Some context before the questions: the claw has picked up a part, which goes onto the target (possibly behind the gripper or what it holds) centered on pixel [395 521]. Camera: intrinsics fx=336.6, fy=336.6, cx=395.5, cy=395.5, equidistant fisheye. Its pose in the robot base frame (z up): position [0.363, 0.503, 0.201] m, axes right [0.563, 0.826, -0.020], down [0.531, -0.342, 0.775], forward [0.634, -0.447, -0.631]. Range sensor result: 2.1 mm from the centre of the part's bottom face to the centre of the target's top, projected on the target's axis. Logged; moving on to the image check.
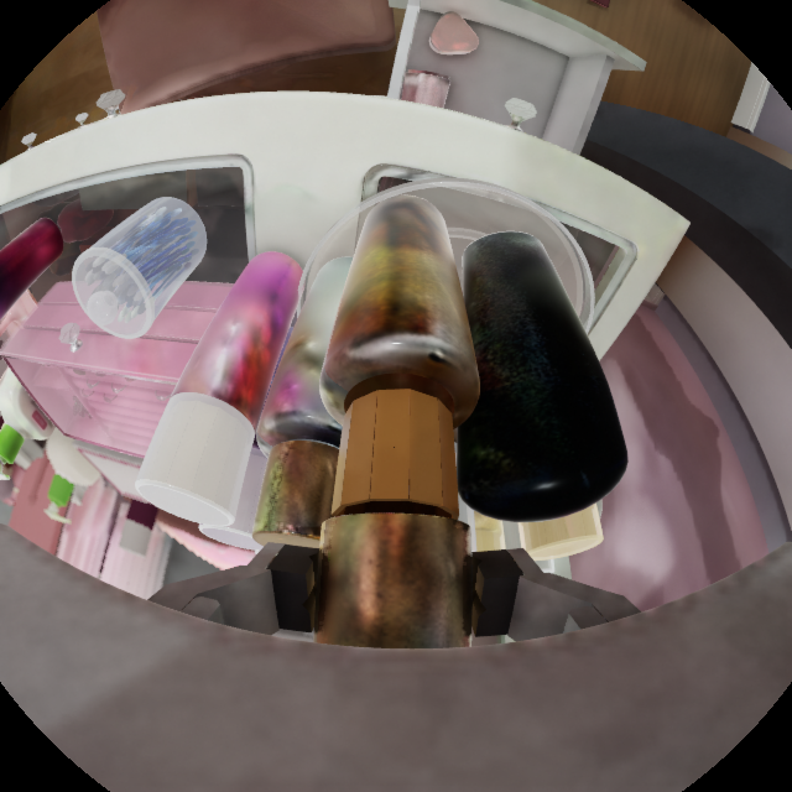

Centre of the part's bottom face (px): (396, 530)
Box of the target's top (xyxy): [331, 498, 458, 537]
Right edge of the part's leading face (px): (469, 530)
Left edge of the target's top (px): (332, 519)
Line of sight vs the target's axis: 72 deg
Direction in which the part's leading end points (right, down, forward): [0.03, -0.82, 0.57]
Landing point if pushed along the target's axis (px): (396, 523)
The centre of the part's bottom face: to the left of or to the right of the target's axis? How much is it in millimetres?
0.2 mm right
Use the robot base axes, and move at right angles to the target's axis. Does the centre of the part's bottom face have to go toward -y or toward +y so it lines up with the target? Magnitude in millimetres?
0.7 mm +y
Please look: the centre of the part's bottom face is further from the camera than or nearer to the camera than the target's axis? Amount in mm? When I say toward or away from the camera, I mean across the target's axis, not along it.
1.5 mm further
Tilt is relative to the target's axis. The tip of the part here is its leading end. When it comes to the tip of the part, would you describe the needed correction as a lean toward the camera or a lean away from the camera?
Away
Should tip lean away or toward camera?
away
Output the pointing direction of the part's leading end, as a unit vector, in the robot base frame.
[-0.06, 0.05, -1.00]
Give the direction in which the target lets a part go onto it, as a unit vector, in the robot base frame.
[0.00, 0.00, -1.00]
